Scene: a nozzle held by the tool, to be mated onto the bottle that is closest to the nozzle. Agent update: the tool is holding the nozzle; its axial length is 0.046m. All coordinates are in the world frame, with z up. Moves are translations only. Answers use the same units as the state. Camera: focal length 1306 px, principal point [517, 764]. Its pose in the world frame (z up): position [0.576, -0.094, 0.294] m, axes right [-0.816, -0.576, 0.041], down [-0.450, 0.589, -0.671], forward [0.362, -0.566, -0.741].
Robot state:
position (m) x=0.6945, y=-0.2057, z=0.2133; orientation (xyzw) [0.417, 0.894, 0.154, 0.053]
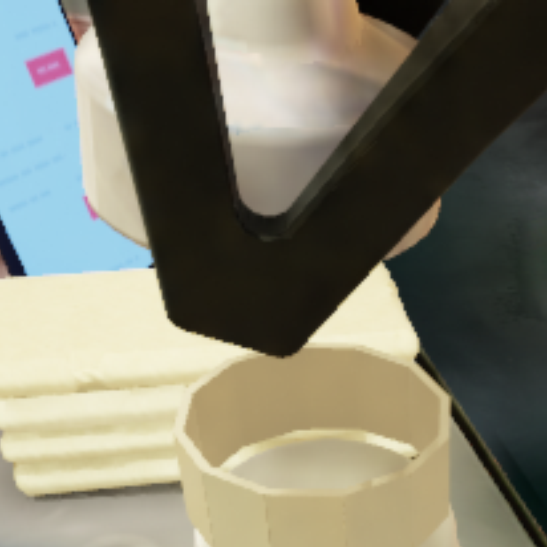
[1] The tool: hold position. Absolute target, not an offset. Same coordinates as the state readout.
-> x=0.6945, y=-0.2057, z=0.2133
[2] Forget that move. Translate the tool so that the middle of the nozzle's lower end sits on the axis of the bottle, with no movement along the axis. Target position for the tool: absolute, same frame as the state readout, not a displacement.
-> x=0.6915, y=-0.2082, z=0.2133
